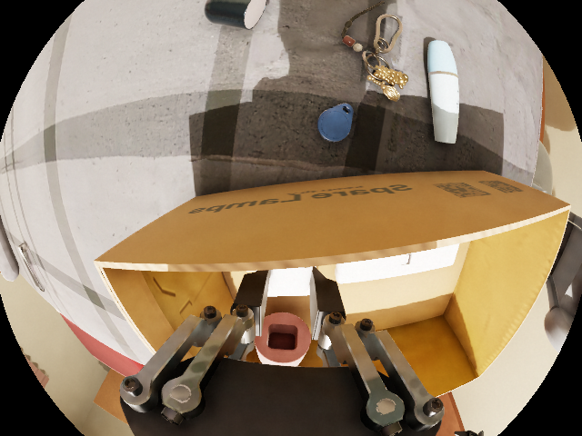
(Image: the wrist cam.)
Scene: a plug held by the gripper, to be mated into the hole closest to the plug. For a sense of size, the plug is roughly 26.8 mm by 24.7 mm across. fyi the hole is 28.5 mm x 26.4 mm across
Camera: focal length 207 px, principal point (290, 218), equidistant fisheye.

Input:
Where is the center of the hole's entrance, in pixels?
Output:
(282, 336)

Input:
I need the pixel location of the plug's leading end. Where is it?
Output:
(289, 280)

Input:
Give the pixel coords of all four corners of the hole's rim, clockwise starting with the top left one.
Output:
(269, 323), (298, 325), (297, 350), (266, 347)

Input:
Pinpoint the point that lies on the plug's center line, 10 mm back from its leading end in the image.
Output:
(290, 271)

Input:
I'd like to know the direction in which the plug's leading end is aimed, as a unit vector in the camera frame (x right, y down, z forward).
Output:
[-0.07, 0.84, 0.54]

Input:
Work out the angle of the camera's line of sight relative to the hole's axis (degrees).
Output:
18.7 degrees

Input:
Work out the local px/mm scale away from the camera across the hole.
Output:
0.9

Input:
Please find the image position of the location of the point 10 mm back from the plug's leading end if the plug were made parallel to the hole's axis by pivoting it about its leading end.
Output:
(290, 272)

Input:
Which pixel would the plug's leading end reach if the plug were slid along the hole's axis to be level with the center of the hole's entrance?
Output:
(284, 318)

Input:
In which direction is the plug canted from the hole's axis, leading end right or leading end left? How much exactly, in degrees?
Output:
Right, 1.1 degrees

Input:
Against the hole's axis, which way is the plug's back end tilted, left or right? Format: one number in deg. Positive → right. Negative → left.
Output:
-1.1

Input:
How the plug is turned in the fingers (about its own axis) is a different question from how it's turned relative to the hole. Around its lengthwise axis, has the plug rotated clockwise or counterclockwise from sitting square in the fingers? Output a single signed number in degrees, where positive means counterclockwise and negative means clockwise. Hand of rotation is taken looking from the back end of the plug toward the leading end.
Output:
+1.0

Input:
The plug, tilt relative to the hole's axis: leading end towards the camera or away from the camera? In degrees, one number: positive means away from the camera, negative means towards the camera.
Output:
-5.6

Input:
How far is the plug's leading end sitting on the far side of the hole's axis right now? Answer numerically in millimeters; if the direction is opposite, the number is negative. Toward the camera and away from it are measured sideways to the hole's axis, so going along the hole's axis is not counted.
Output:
+19.7

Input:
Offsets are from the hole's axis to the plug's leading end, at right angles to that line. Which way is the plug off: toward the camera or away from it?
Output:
Away from the camera, 19.7 mm.

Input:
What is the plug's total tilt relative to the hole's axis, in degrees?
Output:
5.8 degrees
